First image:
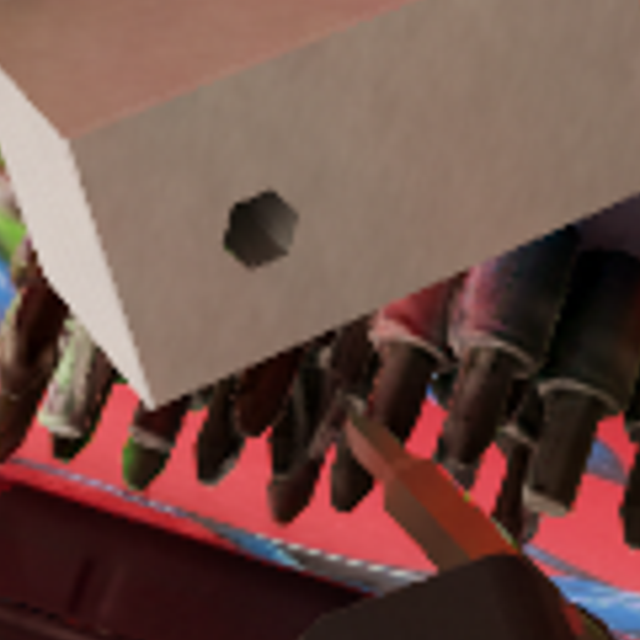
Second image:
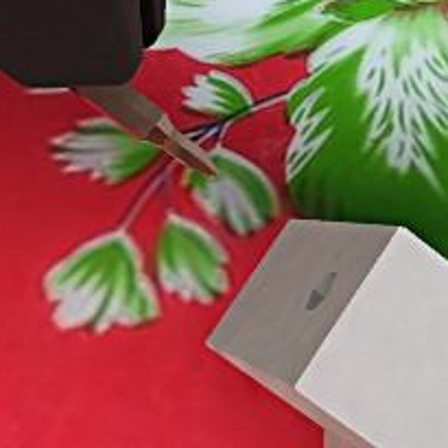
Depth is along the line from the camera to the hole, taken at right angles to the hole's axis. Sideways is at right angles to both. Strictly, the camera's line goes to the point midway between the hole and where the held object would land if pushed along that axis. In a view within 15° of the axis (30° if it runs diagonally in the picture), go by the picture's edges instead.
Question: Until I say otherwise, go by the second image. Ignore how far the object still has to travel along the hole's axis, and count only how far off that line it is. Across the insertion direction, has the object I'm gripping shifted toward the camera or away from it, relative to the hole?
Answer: It has shifted toward the camera.
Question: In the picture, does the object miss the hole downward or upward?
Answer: It misses upward in the picture.
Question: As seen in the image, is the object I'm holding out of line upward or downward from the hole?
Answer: upward
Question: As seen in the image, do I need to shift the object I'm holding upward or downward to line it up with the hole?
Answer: downward
